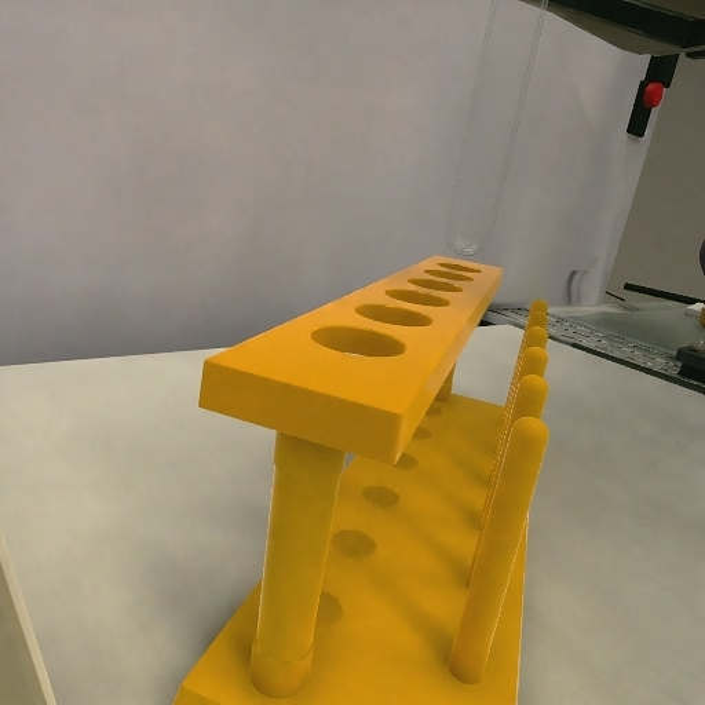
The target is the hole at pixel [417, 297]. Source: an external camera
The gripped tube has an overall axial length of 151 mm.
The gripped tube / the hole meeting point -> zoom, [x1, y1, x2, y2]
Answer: [370, 10, 670, 310]
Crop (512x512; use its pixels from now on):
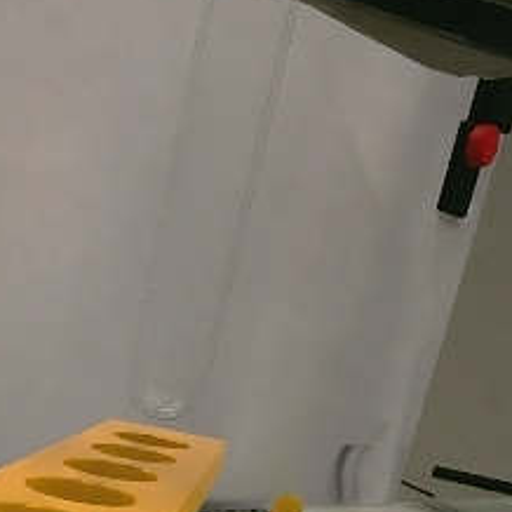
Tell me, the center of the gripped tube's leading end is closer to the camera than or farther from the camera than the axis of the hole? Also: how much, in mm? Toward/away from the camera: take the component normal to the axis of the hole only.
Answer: Can't tell exactly from this view: somewhere between 12.0 mm closer and 2.0 mm closer. A closer look or another angle would help.
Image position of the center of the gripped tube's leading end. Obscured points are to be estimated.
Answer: [157, 419]
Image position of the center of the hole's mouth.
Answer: [81, 491]
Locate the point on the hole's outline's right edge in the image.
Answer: [137, 501]
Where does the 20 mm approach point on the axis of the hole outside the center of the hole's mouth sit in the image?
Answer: [100, 389]
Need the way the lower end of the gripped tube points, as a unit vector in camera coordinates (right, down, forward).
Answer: [-0.16, 0.93, 0.33]
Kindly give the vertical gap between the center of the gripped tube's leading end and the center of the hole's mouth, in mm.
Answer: 16.7 mm
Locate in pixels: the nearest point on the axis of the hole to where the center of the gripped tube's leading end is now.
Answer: [97, 406]
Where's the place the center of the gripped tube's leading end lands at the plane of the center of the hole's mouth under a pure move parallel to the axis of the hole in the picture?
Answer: [139, 506]
